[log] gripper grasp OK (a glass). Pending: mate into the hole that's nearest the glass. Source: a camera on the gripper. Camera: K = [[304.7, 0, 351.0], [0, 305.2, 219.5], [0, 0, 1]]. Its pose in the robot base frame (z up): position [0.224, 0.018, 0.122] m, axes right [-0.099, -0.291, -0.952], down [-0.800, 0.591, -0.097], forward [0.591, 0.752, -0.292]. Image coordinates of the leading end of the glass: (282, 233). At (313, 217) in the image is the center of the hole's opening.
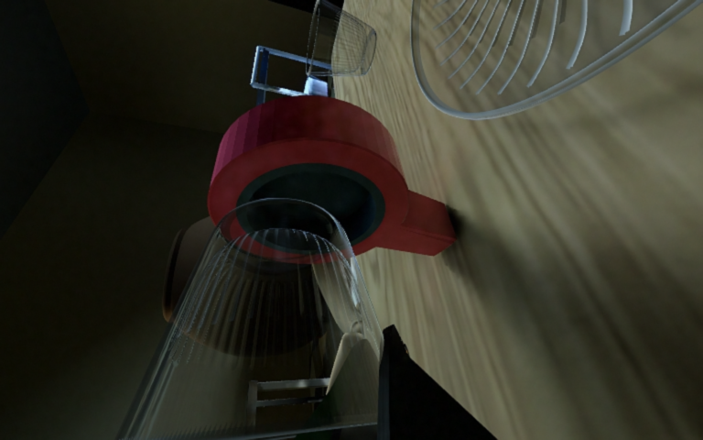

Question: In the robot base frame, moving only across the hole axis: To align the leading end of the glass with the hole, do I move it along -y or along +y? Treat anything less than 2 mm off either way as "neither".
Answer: +y
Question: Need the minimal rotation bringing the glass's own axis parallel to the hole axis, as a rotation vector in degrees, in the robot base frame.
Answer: [0, 1, 1]
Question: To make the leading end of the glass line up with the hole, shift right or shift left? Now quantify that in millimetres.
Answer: 15 mm right
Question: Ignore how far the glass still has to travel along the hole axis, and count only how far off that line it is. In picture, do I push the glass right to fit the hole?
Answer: Yes
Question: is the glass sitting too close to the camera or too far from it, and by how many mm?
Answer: too close to the camera, 7 mm
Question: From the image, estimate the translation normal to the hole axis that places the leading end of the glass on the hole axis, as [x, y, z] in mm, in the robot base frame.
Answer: [0.0, 4.2, -15.9]
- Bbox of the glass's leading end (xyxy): [218, 196, 341, 261]
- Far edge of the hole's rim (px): (311, 250)
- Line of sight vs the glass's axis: 57°
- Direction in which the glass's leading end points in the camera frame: [-0.10, -0.81, 0.57]
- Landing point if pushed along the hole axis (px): (283, 209)
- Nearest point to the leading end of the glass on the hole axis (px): (313, 241)
